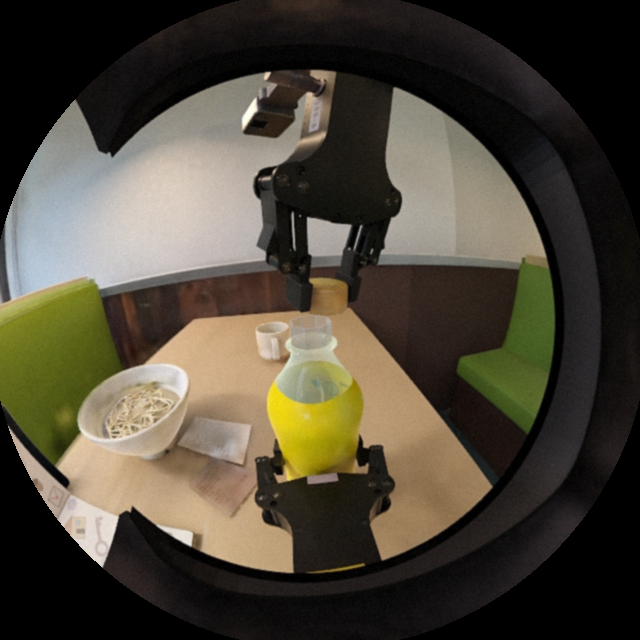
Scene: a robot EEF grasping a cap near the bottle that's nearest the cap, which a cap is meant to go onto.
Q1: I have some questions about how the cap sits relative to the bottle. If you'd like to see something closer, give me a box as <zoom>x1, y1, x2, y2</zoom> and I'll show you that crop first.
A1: <zoom>260, 240, 370, 350</zoom>
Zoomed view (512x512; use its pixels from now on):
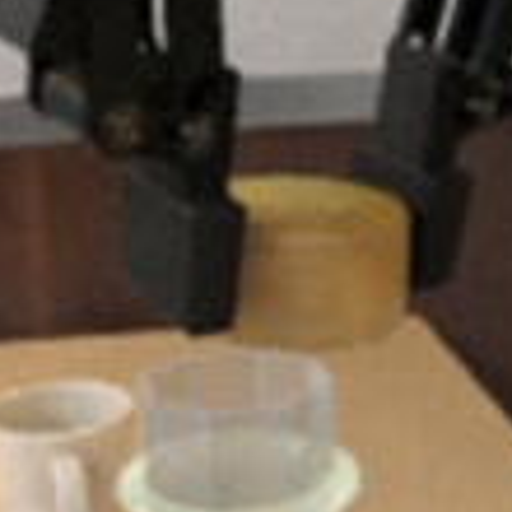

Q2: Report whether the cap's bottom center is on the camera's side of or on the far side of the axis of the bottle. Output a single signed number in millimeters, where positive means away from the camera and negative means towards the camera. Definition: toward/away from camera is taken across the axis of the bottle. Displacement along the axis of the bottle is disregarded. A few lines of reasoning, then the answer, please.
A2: Bottom at [292, 311], bottle at [233, 378]
Gap along the axis ≈ 4.3 mm
Pushed straight on, it lands at [293, 340]
Its miss has a component of 35.7 px away from the camera
Scale that way ≈ 2.27 px/mm
Offset = 35.7 / 2.27 = 15.7 mm
Answer: +15.7

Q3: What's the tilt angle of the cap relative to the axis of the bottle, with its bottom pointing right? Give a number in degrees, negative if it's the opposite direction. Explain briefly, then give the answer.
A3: Bottom at [292, 311]
10 mm back along its center line: [296, 243]
If it were straight, that would be at [290, 241]
The difference has a component of 5.4 px right
At about 7.24 px/mm, that's 5.4 / 7.24 = 0.7 mm
Its back end leans asin(0.7 / 10) = 4° that way, so its bottom points left
Answer: -4

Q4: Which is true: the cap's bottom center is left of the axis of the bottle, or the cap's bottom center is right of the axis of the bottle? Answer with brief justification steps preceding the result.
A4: Bottom at [292, 311], bottle at [233, 378]
Gap along the axis ≈ 4.3 mm
Pushed straight on, it lands at [293, 340]
Its miss has a component of 61.3 px right
Scale that way ≈ 7.41 px/mm
Offset = 61.3 / 7.41 = 8.3 mm
Answer: Right

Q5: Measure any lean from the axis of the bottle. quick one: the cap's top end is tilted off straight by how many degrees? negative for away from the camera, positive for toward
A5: +5°

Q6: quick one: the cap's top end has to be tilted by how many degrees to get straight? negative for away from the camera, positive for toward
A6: -5°

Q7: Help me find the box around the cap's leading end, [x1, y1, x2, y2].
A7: [180, 275, 404, 354]

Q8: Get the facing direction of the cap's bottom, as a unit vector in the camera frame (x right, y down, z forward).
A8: [-0.04, 0.92, 0.40]

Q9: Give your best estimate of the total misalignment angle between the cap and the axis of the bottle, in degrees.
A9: 7
